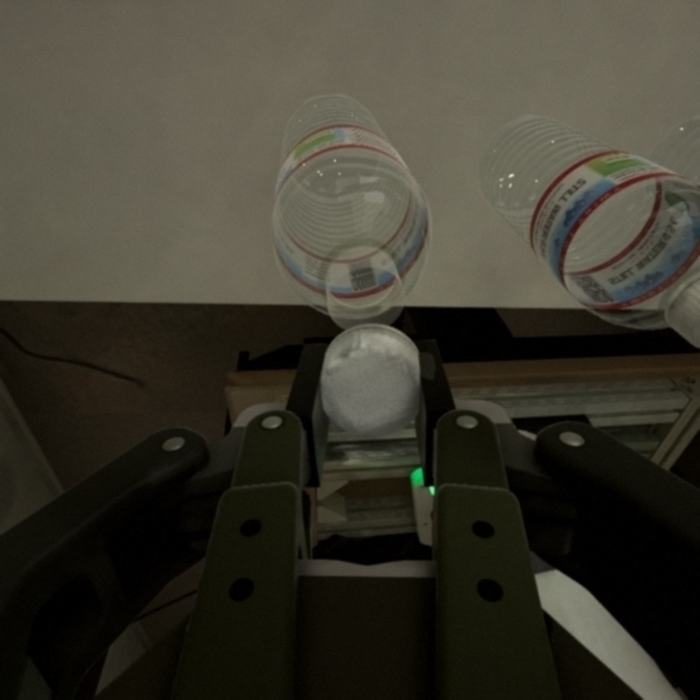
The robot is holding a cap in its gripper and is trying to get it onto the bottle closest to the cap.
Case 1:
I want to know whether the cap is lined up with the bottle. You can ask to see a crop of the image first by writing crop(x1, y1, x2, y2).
crop(230, 170, 500, 440)
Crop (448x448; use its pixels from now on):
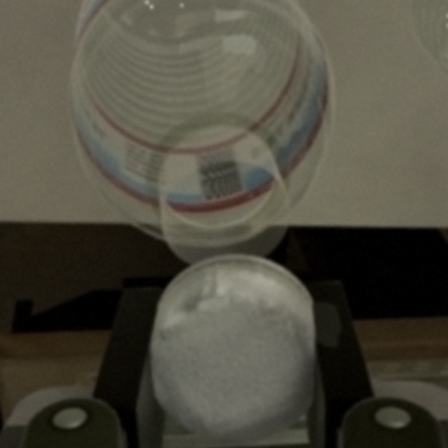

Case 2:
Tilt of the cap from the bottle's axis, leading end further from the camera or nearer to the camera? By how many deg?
14° further

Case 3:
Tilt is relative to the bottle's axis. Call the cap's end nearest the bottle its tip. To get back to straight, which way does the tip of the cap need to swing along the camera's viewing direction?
Toward the camera

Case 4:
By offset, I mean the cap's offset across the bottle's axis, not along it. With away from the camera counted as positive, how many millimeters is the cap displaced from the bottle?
9 mm

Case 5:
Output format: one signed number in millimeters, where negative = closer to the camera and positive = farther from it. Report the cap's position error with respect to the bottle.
9
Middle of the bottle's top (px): (218, 183)
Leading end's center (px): (236, 329)
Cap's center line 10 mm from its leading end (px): (234, 359)
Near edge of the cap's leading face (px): (222, 255)
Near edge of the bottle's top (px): (205, 116)
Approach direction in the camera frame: [-0.09, -0.62, 0.78]
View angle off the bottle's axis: 30°
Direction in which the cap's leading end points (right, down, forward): [0.07, -0.44, 0.89]

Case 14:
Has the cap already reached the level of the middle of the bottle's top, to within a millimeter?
No
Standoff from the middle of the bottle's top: 35 mm
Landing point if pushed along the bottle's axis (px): (215, 222)
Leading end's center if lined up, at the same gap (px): (240, 286)
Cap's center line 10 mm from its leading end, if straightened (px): (243, 369)
